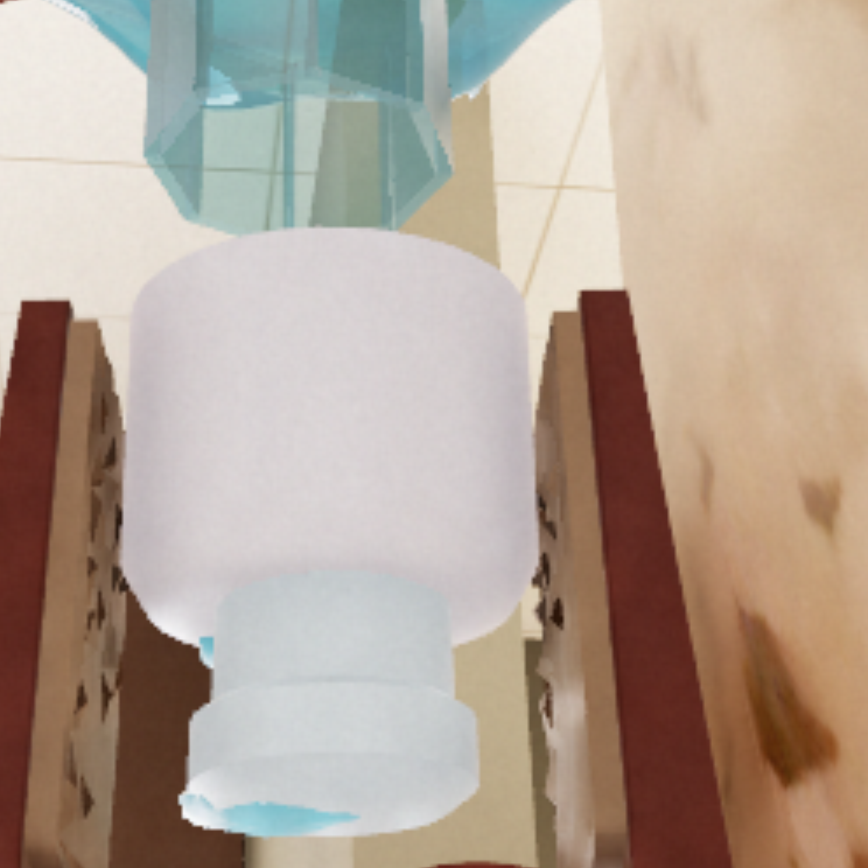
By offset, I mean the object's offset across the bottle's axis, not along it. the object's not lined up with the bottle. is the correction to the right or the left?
to the left
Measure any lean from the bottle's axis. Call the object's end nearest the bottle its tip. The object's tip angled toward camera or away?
toward
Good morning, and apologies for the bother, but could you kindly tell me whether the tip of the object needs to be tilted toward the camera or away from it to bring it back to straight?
Away
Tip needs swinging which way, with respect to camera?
Away from the camera.
